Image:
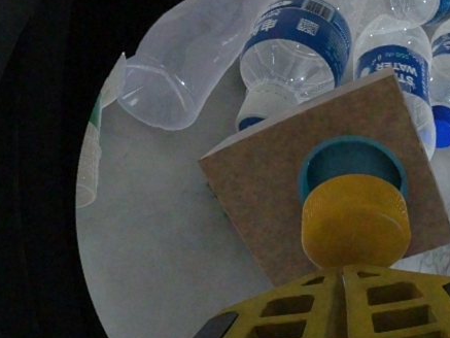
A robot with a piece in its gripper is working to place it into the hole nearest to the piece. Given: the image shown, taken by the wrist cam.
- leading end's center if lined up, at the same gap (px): [347, 209]
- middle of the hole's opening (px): [351, 189]
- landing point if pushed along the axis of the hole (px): [358, 194]
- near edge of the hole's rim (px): [360, 141]
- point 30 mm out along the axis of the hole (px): [340, 239]
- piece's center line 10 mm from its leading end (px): [356, 240]
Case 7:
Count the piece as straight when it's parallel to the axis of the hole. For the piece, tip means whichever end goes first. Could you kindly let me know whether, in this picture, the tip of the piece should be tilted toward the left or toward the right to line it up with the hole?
The tip should be tilted toward the right.
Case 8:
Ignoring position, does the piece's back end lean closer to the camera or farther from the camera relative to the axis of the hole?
farther
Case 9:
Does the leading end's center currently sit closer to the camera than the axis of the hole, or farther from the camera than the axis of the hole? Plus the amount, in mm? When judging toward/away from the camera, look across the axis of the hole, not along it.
farther, 1.5 mm
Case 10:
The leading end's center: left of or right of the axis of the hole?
right
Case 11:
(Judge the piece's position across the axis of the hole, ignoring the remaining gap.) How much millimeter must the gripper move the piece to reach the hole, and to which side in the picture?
2.4 mm to the left
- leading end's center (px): [354, 215]
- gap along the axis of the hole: 13.6 mm
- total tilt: 16°
